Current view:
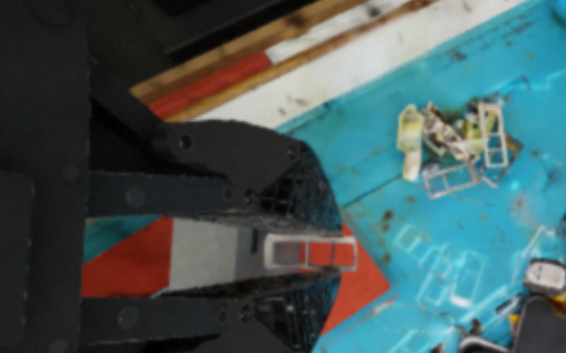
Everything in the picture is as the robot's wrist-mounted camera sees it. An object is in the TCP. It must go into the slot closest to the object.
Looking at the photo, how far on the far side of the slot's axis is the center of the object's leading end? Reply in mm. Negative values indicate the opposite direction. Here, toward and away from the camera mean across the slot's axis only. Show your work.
Leading end at [265, 251], slot at [255, 232]
Gap along the axis ≈ 7.6 mm
Pushed straight in, it lands at [245, 250]
Its miss has a component of 8.8 px toward the camera
Scale that way ≈ 0.98 px/mm
Offset = 8.8 / 0.98 = 9.0 mm
Answer: -9.0
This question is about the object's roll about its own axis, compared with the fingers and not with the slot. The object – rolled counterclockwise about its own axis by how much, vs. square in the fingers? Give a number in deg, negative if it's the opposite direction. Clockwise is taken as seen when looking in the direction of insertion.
+4
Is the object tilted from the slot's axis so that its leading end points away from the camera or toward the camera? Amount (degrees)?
Away, 5 deg
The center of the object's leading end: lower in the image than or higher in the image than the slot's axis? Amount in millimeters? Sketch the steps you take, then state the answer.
Leading end at [265, 251], slot at [255, 232]
Gap along the axis ≈ 7.6 mm
Pushed straight in, it lands at [245, 250]
Its miss has a component of 18.2 px down in the image
Scale that way ≈ 2.41 px/mm
Offset = 18.2 / 2.41 = 7.6 mm
Answer: Lower, 7.6 mm
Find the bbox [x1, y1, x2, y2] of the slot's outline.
[251, 210, 259, 254]
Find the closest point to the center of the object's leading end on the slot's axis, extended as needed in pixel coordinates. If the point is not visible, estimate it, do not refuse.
[274, 233]
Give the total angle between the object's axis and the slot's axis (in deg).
5 deg
